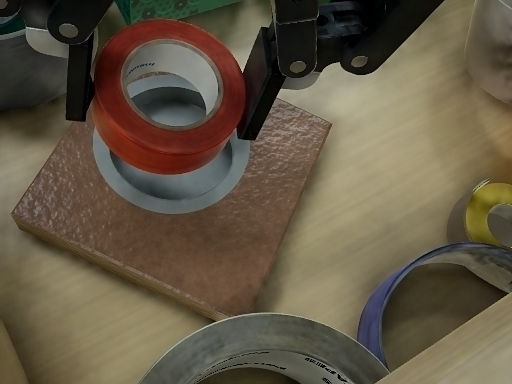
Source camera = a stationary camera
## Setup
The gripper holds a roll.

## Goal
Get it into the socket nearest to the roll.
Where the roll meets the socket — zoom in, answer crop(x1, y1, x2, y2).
crop(50, 10, 350, 310)
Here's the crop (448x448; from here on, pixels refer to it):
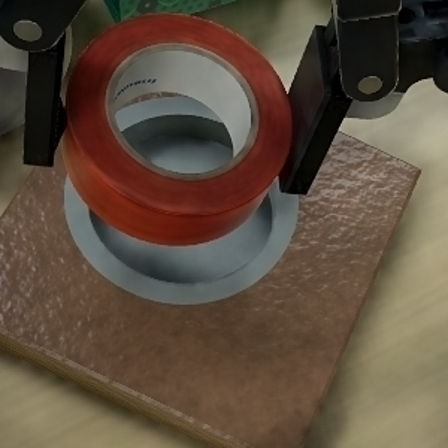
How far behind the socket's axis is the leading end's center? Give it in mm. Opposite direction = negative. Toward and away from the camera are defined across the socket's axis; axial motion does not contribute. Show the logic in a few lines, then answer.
Leading end at (171, 148), socket at (184, 195)
Gap along the axis ≈ 31.4 mm
Pushed straight in, it lands at (167, 204)
Its miss has a component of 11.1 px toward the viewer
Scale that way ≈ 3.1 px/mm
Offset = 11.1 / 3.1 = 3.6 mm
=> -3.6
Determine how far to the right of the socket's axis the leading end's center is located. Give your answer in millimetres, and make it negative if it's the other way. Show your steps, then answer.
Leading end at (171, 148), socket at (184, 195)
Gap along the axis ≈ 31.4 mm
Pushed straight in, it lands at (167, 204)
Its miss has a component of 16.0 px to the left
Scale that way ≈ 3.53 px/mm
Offset = 16.0 / 3.53 = 4.5 mm
=> -4.5
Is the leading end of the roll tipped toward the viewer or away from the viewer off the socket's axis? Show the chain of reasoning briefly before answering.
If it were straight, the roll would be seen about 31° from end-on
It's seen about 29° from end-on
Its top leans 31 - 29 = 2° toward the viewer, so its leading end points away from the viewer
=> Away
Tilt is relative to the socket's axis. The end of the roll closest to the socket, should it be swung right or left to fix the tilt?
It should be swung right.
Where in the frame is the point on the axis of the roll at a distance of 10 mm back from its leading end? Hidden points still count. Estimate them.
(177, 129)
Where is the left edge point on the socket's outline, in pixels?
(87, 186)
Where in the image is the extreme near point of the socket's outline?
(177, 283)
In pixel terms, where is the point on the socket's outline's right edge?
(278, 204)
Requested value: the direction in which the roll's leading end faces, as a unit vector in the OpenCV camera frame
[-0.30, 0.34, 0.89]
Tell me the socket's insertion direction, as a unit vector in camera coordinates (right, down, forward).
[-0.18, 0.38, 0.91]
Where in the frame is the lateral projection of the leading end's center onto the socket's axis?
(190, 138)
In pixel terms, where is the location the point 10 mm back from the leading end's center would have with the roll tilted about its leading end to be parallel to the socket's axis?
(172, 127)
